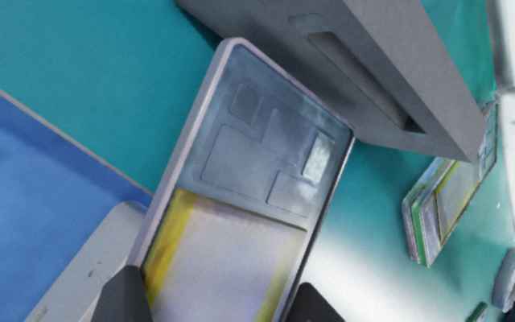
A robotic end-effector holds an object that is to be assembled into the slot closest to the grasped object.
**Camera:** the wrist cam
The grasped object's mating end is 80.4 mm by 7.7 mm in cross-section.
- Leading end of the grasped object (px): (303, 89)
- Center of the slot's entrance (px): (376, 93)
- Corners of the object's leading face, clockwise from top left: (226, 34), (240, 32), (358, 128), (344, 126)
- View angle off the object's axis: 72 deg
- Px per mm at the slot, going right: 2.6
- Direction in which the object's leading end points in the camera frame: [0.38, -0.92, 0.07]
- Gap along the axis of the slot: 8.9 mm
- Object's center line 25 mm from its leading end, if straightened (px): (280, 147)
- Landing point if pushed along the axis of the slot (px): (311, 69)
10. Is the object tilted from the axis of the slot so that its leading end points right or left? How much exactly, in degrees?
0 deg
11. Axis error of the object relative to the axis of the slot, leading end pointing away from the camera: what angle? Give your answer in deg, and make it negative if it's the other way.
1
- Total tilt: 1 deg
